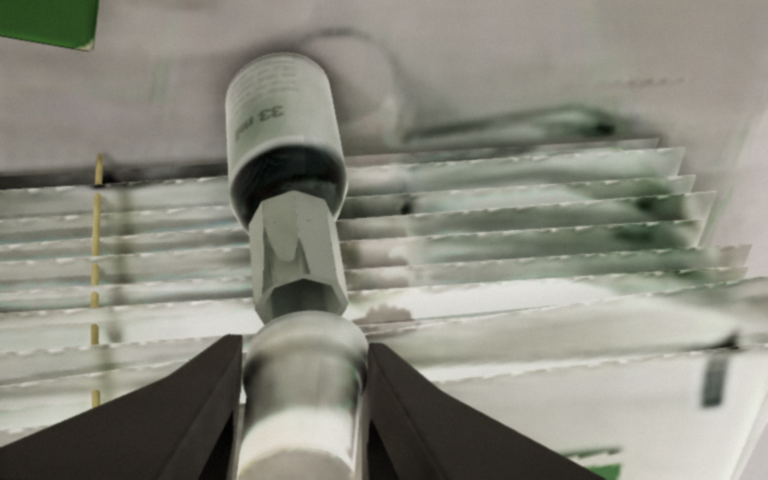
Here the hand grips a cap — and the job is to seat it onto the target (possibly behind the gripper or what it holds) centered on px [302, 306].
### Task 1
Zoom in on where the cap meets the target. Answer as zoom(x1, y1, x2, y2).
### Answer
zoom(190, 190, 480, 480)
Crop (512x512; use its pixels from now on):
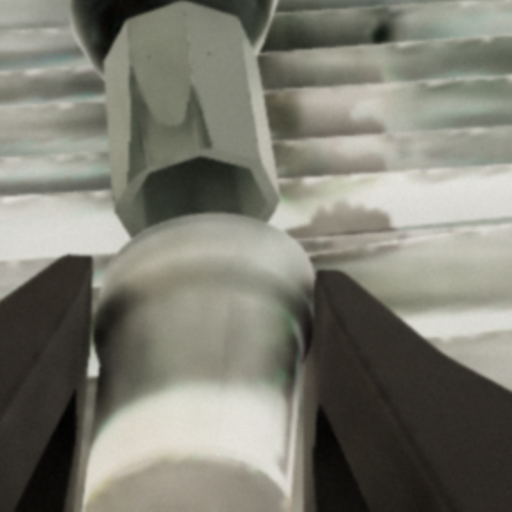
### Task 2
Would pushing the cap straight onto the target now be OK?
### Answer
Not yet. Swing the cap's tail end 9° right and 6° farther from the camera, pivoting on its leading end. Shift the cap 2.6 mm closer to the camera. Then guide it straight on.
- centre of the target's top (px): (198, 205)
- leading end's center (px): (208, 285)
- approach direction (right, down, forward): [-0.16, -0.67, 0.73]
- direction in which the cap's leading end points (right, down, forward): [0.00, -0.60, 0.80]
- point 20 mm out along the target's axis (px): (218, 356)
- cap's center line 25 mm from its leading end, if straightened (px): (236, 494)
